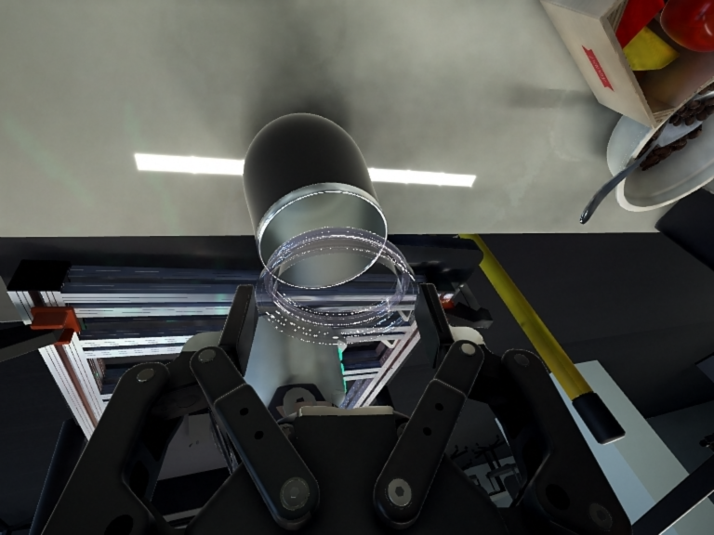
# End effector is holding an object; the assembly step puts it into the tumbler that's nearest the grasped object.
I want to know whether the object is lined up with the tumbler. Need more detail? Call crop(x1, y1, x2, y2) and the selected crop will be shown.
crop(160, 80, 460, 380)
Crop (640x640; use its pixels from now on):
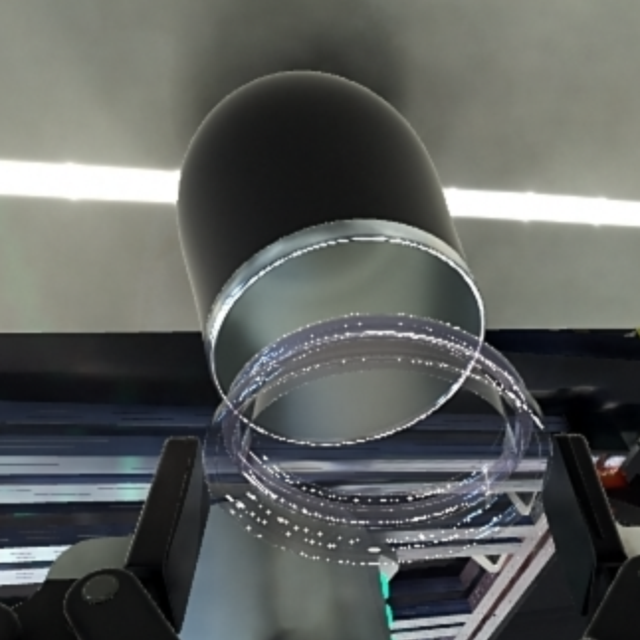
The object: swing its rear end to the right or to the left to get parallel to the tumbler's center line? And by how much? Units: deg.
Right, 11.9°
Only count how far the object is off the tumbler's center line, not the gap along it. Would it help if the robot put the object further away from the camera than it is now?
Yes
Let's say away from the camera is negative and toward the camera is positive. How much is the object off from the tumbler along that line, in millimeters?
+8.7 mm
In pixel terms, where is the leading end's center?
(379, 420)
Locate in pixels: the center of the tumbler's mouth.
(353, 354)
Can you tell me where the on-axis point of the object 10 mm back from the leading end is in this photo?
(379, 453)
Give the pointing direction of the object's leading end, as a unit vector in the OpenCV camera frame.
[-0.05, -0.74, 0.67]
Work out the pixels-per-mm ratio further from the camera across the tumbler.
2.6
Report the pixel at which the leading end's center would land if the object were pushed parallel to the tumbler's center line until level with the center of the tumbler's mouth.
(352, 330)
